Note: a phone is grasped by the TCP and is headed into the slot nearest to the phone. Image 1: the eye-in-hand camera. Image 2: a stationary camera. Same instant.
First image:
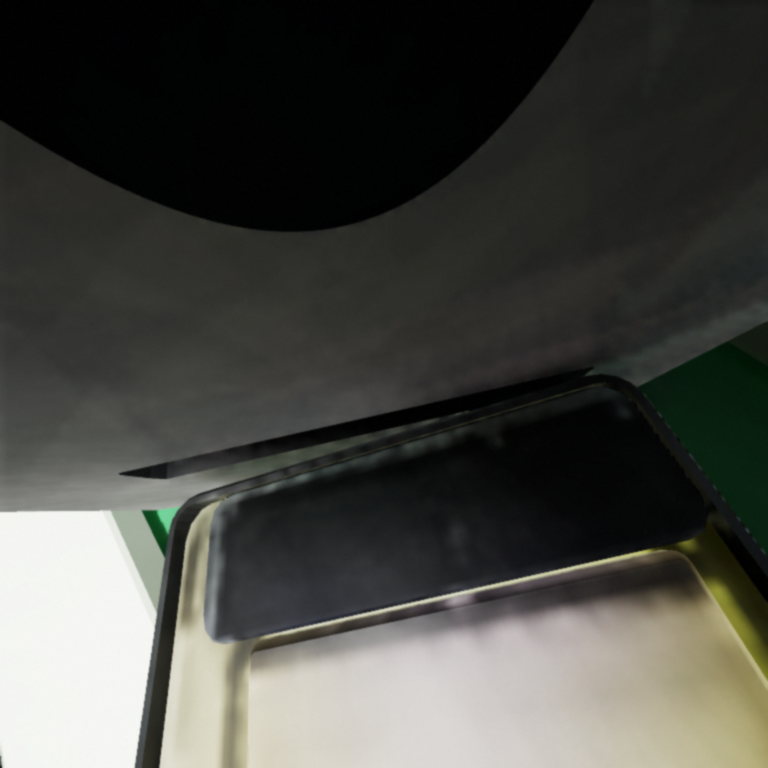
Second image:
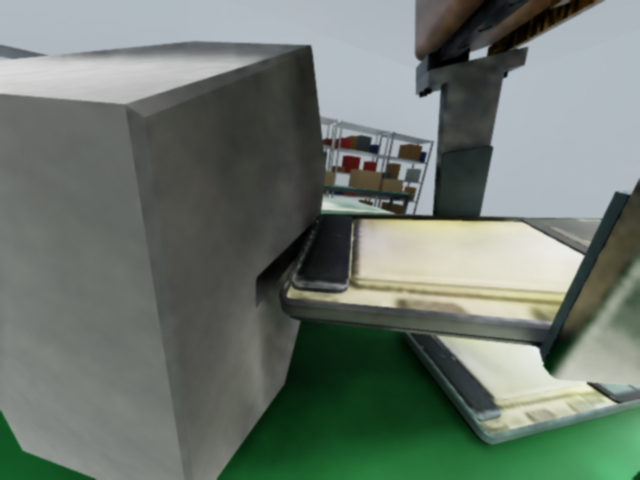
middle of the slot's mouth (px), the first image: x=366, y=426
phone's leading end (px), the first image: x=380, y=445
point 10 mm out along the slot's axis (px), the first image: x=377, y=484
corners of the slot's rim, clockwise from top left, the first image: x=113, y=474, x=597, y=365, x=565, y=388, x=163, y=479
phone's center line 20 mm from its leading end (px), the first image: x=409, y=581
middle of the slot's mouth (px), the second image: x=295, y=248
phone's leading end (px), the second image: x=304, y=248
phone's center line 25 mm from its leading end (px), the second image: x=357, y=251
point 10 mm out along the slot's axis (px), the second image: x=316, y=252
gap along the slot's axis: 3.8 mm
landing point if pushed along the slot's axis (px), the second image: x=296, y=247
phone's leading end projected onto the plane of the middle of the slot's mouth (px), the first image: x=376, y=424
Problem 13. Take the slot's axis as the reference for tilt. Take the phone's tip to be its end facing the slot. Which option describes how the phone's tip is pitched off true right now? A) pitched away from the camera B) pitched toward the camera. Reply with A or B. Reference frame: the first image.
A
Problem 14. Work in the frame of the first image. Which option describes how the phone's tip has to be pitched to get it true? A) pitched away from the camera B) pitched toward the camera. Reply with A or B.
B
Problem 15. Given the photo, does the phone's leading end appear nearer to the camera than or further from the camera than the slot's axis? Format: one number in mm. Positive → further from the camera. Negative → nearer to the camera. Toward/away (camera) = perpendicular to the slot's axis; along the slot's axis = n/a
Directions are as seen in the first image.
-0.1
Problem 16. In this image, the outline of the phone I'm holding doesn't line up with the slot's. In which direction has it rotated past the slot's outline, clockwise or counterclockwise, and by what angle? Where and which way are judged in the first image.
Counterclockwise, 11°.
